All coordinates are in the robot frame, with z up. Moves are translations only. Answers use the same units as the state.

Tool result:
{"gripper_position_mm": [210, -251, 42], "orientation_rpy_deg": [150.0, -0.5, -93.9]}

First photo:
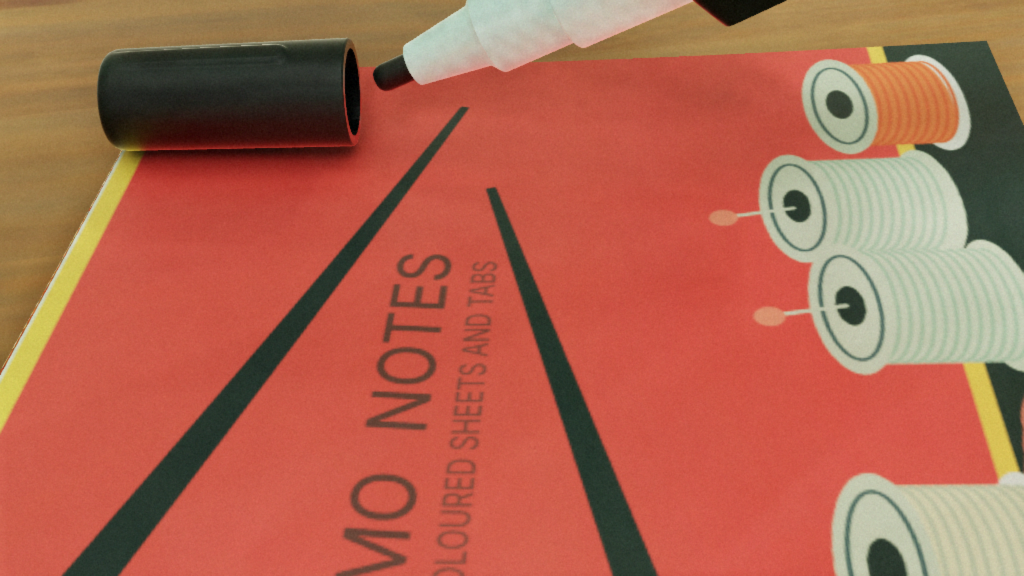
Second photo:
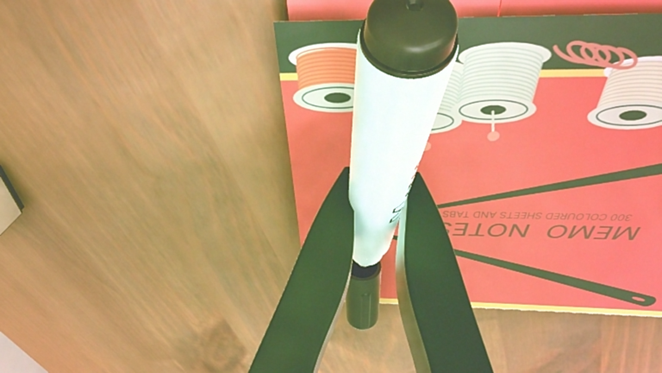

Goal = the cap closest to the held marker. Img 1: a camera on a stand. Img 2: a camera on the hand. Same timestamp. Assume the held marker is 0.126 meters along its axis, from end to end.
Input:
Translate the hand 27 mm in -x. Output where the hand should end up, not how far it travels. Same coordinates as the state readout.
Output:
[183, -251, 42]
